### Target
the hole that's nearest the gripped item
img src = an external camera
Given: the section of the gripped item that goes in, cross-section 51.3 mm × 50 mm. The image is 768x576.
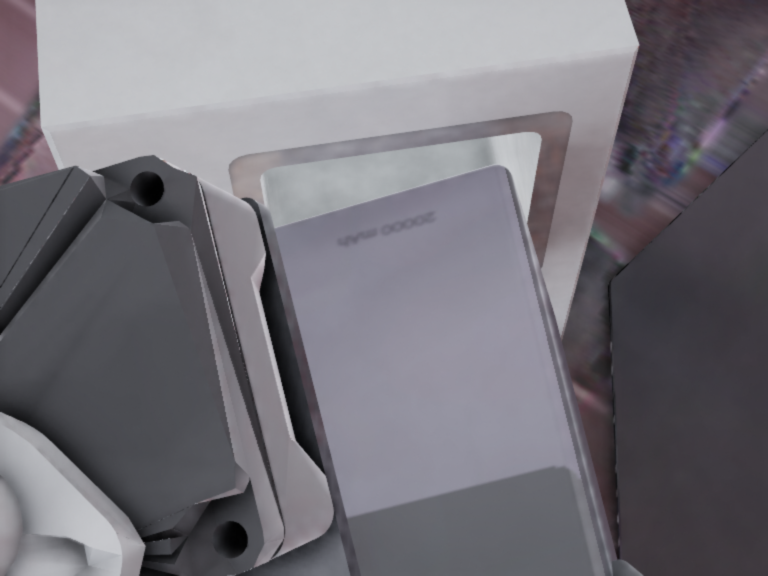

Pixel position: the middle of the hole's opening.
x=401, y=223

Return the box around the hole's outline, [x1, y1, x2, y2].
[258, 129, 543, 302]

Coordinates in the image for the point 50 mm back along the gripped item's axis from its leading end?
x=444, y=464

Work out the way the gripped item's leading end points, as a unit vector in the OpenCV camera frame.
[-0.09, -0.72, 0.69]

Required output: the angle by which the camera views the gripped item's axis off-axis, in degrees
46 degrees

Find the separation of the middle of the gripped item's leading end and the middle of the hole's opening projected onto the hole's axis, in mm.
10.2 mm

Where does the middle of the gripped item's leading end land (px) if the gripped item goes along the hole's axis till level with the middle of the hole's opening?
x=406, y=231

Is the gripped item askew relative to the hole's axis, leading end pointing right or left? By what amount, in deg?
Right, 2 degrees

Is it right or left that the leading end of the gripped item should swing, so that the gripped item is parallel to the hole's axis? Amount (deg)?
Left, 2 degrees

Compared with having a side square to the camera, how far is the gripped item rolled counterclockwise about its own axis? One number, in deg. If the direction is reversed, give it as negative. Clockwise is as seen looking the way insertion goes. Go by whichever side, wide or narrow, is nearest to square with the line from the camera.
10

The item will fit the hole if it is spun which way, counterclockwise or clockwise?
clockwise

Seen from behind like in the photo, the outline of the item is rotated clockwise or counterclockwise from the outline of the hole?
counterclockwise

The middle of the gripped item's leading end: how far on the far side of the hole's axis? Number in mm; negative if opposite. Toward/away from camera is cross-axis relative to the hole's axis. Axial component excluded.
4.1

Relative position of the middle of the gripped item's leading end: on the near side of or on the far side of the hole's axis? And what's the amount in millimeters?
Far side, 4.1 mm

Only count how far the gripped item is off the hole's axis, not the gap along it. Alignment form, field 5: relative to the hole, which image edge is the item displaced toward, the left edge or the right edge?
Right edge

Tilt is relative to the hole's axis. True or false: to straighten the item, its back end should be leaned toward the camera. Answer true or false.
false

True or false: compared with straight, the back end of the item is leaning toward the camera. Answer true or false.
true
